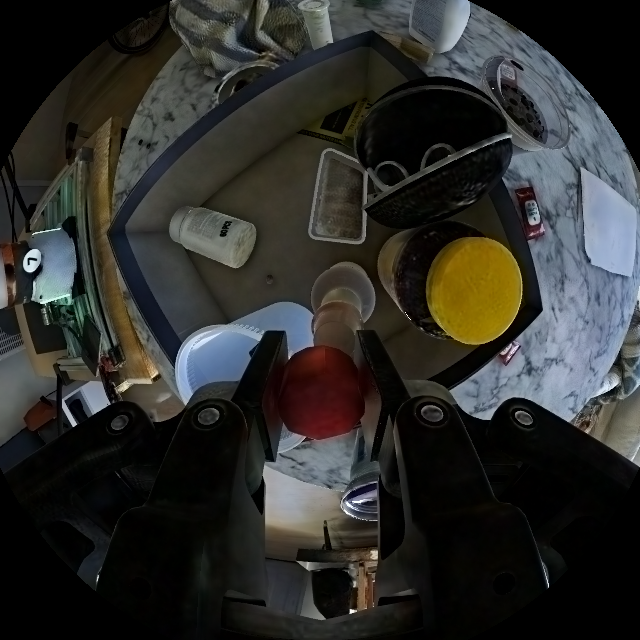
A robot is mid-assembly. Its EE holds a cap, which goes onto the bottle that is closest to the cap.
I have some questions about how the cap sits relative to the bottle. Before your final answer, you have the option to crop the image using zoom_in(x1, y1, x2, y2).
zoom_in(250, 310, 400, 460)
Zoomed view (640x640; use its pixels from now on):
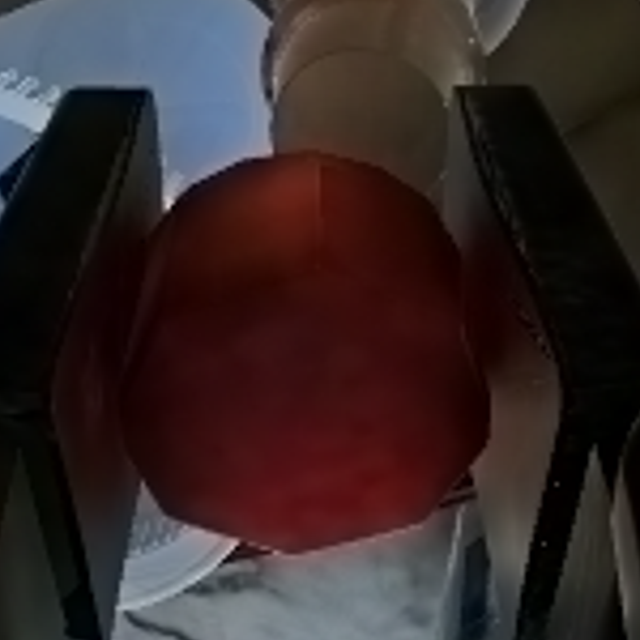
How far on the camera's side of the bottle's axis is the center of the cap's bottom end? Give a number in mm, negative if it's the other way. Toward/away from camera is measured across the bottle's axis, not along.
-2.0
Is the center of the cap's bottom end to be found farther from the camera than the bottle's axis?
yes
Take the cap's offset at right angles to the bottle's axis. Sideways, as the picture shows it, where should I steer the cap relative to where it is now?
Further right
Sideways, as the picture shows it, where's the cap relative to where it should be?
Too far left
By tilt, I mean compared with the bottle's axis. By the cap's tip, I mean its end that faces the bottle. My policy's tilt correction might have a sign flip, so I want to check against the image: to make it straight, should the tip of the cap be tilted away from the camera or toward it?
The tip should be tilted away from the camera.
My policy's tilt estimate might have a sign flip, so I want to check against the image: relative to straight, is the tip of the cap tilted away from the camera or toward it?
The tip is tilted toward the camera.
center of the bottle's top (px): (361, 136)
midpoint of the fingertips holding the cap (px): (296, 196)
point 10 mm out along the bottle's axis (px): (352, 178)
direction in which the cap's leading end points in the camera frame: [-0.01, -0.37, 0.93]
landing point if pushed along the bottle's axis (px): (338, 150)
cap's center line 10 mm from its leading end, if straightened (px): (279, 374)
